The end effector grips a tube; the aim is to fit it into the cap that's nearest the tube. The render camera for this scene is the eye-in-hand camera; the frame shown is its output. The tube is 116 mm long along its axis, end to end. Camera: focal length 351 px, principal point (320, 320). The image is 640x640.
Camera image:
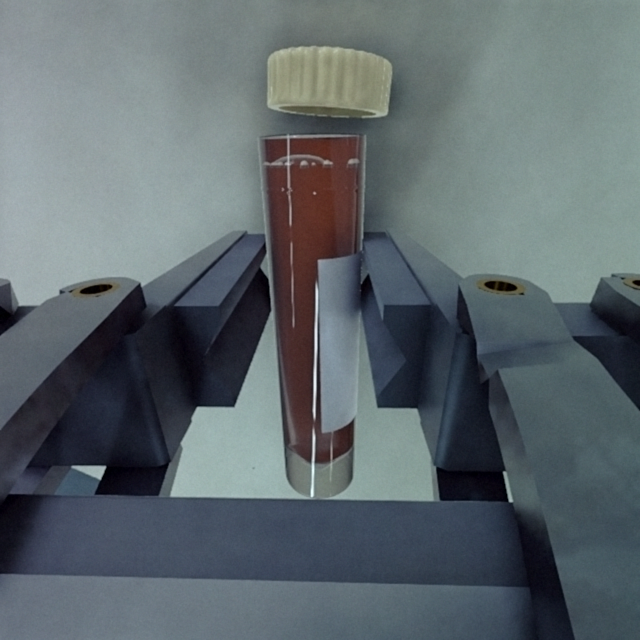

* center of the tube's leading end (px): (311, 136)
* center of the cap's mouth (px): (327, 111)
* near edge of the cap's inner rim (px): (328, 105)
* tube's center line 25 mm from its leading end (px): (314, 235)
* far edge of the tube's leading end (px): (312, 139)
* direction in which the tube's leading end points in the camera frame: [-0.02, -0.91, -0.41]
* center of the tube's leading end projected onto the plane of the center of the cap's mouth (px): (313, 103)

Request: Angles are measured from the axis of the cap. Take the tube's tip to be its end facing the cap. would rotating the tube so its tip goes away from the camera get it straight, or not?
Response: no

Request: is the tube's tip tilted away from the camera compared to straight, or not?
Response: yes

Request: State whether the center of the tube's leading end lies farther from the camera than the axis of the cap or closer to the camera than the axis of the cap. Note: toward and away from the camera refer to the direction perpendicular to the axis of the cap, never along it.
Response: closer

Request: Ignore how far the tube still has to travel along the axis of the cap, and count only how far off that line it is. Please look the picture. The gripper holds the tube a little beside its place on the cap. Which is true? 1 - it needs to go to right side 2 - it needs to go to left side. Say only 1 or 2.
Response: 1

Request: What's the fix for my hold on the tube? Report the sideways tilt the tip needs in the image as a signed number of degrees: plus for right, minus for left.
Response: 4°

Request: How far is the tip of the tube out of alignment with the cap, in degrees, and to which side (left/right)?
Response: 4 degrees, left
